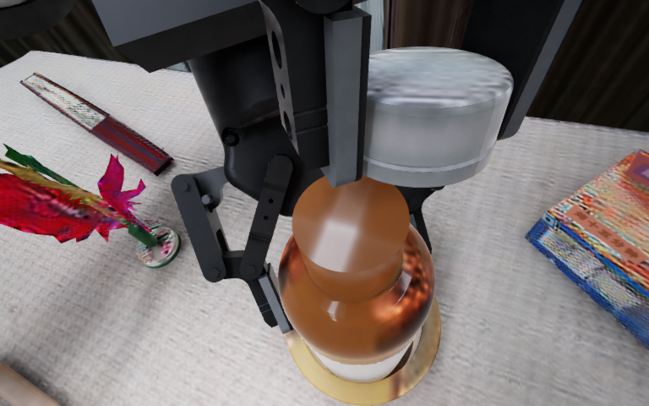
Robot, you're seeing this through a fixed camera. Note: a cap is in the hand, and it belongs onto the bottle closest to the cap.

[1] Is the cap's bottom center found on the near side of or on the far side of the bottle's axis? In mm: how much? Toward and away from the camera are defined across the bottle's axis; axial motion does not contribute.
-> Far side, 17 mm

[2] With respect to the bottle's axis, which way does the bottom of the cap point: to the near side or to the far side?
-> Near side

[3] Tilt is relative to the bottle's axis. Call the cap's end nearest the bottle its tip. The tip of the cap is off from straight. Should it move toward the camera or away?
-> away

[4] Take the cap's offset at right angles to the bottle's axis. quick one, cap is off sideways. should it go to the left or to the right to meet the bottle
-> to the left

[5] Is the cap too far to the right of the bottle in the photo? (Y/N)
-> Y
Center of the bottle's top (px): (349, 216)
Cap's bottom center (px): (410, 141)
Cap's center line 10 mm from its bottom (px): (415, 107)
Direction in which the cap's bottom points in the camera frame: [0.06, 0.74, 0.67]
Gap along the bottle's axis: 12 mm
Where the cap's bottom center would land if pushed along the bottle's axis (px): (406, 169)
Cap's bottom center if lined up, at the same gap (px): (345, 191)
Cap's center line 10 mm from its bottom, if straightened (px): (414, 113)
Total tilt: 15.5°
